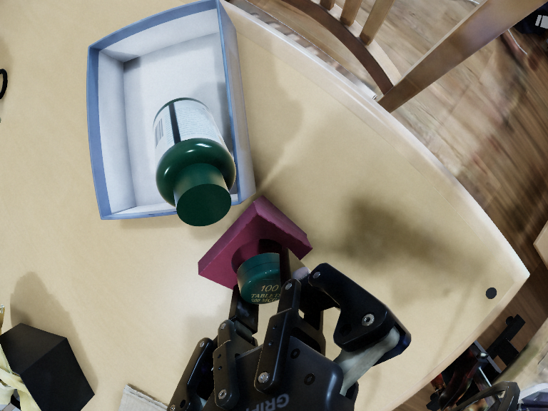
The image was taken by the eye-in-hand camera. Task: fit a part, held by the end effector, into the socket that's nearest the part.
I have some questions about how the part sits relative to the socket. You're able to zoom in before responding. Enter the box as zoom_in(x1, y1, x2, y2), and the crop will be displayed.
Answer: zoom_in(210, 220, 310, 320)
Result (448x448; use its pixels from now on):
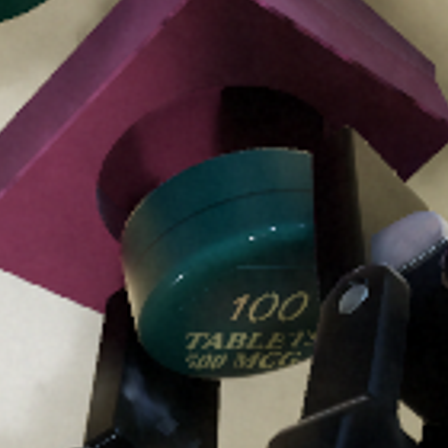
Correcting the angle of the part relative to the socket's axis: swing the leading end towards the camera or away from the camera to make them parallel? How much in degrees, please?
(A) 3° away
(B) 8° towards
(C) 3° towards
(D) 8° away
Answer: D
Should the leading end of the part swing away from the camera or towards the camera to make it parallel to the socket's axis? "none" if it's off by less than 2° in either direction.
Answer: away
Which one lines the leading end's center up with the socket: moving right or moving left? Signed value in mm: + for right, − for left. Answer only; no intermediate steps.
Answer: -1
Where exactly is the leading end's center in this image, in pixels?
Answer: [238, 227]
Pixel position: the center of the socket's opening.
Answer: [220, 183]
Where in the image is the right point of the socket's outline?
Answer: [339, 147]
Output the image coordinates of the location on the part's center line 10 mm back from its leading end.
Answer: [254, 275]
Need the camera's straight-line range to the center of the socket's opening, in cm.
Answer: 21.3 cm
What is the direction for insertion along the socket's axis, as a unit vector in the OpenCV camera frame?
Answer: [-0.24, -0.52, 0.82]
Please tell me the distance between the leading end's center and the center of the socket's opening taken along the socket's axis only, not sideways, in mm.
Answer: 11
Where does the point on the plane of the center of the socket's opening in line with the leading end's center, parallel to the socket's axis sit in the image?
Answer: [224, 181]
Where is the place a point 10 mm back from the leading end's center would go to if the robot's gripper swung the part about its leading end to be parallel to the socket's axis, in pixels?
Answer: [251, 271]
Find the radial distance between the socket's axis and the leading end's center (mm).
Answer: 1
